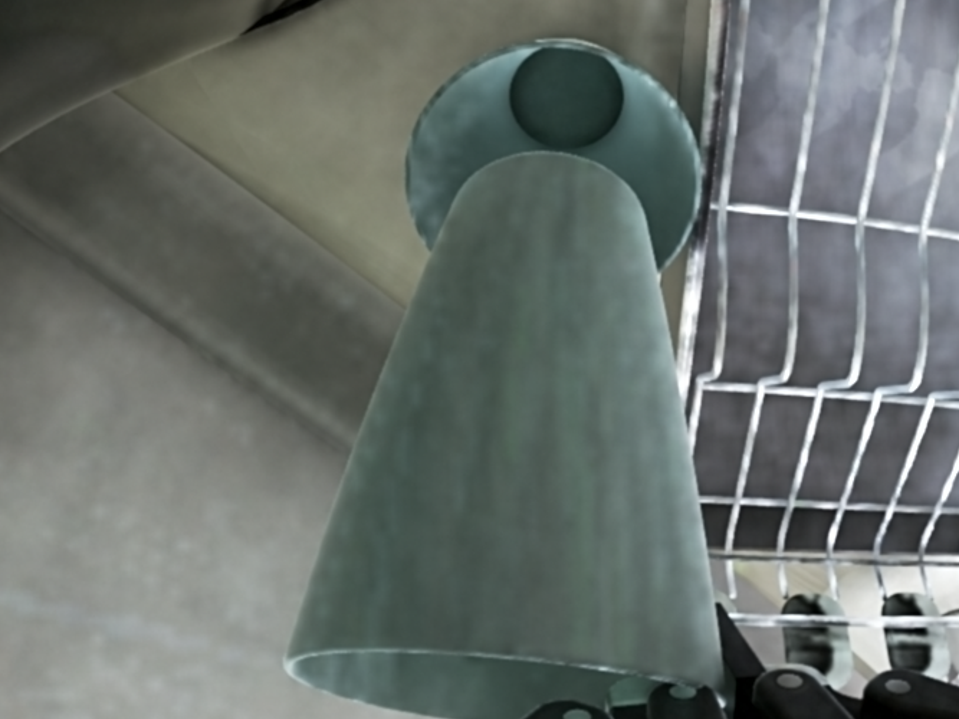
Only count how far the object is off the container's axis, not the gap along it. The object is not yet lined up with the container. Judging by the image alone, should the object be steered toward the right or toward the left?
Toward the left
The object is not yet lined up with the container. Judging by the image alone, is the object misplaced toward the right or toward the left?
Toward the right
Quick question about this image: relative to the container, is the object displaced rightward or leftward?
It's displaced rightward.
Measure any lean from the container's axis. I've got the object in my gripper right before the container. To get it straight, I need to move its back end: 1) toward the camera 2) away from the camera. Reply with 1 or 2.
1
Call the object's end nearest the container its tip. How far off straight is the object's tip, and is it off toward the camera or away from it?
23°, toward the camera
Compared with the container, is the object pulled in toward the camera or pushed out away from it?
Pushed out
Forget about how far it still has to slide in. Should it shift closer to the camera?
Yes
